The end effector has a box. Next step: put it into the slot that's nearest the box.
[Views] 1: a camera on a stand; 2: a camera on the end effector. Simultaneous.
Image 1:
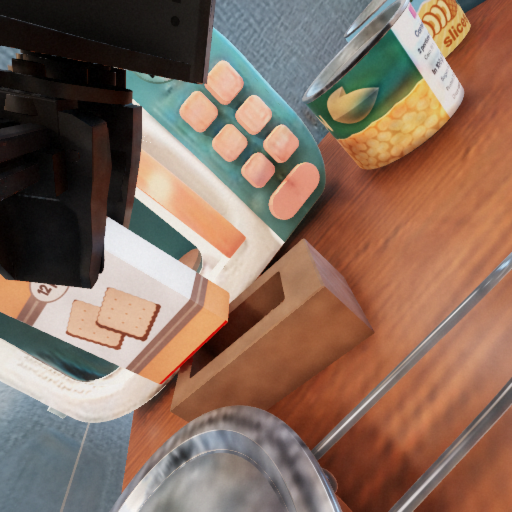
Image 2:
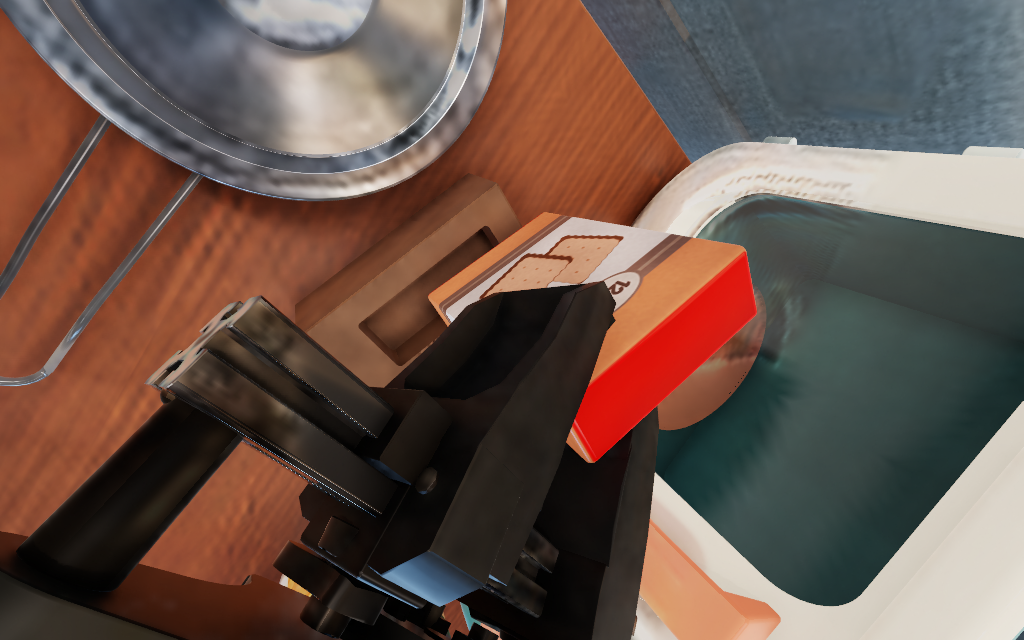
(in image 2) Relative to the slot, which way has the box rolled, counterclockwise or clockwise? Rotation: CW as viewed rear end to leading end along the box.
Clockwise
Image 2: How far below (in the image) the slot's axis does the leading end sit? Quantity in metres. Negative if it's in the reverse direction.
-0.0071
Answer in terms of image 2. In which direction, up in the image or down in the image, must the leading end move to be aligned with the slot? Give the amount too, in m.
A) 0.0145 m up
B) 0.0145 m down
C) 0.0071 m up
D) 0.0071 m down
D
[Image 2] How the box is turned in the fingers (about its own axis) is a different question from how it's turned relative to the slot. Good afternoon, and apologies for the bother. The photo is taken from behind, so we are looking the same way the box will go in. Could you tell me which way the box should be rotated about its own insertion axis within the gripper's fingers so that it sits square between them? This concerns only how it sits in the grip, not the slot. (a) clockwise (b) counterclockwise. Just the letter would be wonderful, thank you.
b
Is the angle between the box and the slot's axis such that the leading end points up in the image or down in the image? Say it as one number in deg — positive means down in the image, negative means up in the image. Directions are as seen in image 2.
6
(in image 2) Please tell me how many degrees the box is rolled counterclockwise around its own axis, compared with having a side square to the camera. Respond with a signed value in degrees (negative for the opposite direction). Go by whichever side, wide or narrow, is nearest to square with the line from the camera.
-32
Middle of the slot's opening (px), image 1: (234, 324)
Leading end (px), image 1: (195, 340)
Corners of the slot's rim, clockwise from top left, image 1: (196, 342), (279, 270), (285, 299), (189, 379)
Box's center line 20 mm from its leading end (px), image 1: (154, 318)
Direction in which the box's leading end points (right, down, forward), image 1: [0.77, 0.54, 0.36]
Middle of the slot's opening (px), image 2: (442, 297)
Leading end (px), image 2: (498, 272)
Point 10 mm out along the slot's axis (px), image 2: (451, 309)
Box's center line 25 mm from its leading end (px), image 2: (538, 291)
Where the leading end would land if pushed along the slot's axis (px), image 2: (493, 269)
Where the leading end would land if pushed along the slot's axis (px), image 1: (203, 345)
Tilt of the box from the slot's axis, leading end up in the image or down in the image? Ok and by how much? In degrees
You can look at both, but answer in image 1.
6° up
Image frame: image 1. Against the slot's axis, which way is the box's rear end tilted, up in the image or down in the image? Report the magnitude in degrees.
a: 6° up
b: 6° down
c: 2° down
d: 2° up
b
